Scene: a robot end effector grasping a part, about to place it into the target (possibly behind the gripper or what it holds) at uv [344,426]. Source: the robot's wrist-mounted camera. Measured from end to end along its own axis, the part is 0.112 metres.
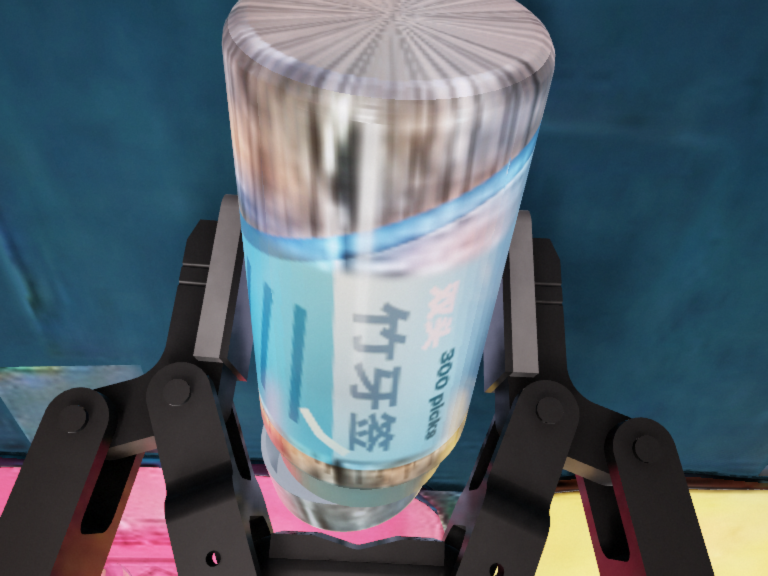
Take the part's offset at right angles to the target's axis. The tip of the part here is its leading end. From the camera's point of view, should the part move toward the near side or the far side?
Toward the far side.
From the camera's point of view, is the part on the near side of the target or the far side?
The near side.
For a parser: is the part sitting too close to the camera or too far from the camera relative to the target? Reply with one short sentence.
It is too close to the camera.
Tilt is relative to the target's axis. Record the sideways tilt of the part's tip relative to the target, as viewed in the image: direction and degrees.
Left, 9°
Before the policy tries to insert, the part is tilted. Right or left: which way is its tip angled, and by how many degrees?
Left, 9 degrees
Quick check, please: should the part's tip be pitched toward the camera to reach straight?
Yes
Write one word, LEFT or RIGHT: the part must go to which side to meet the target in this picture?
LEFT
